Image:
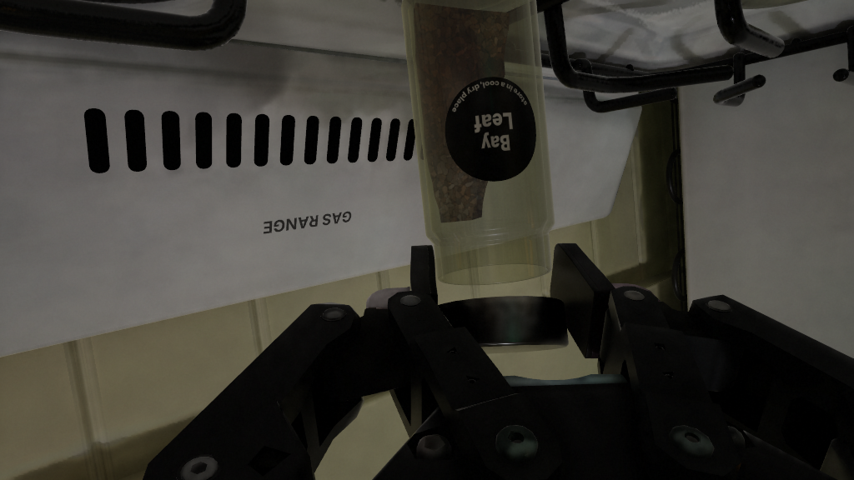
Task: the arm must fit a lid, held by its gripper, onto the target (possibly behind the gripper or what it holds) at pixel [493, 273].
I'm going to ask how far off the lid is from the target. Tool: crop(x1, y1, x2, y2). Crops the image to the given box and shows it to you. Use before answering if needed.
crop(340, 160, 590, 410)
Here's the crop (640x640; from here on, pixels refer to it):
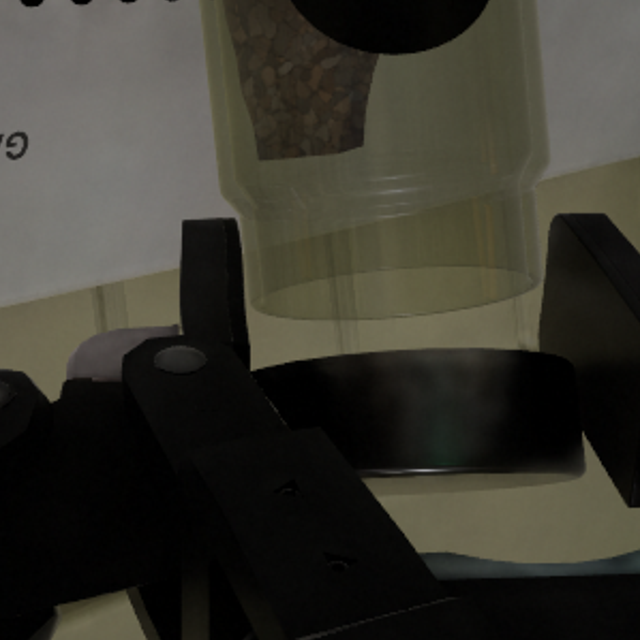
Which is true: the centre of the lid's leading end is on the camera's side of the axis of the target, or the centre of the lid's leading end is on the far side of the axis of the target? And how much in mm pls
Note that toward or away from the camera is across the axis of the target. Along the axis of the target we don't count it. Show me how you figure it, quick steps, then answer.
Leading end at (398, 375), target at (394, 291)
Gap along the axis ≈ 10.1 mm
Pushed straight on, it lands at (391, 298)
Its miss has a component of 6.3 px towards the camera
Scale that way ≈ 1.43 px/mm
Offset = 6.3 / 1.43 = 4.4 mm
So: Camera's side, 4.4 mm
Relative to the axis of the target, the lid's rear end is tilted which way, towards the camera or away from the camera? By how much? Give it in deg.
Towards, 22°
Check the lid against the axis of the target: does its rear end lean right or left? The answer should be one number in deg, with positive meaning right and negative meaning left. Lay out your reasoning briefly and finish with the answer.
Leading end at (398, 375)
10 mm back along its center line: (404, 454)
If it were straight, that would be at (405, 450)
The difference has a component of 1.3 px left
At about 7.92 px/mm, that's 1.3 / 7.92 = 0.2 mm
Its rear end leans asin(0.2 / 10) = 1° that way, so its leading end points right
So: -1
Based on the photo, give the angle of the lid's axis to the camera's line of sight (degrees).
82°
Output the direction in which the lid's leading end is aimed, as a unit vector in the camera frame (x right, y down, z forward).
[-0.04, -0.96, 0.27]
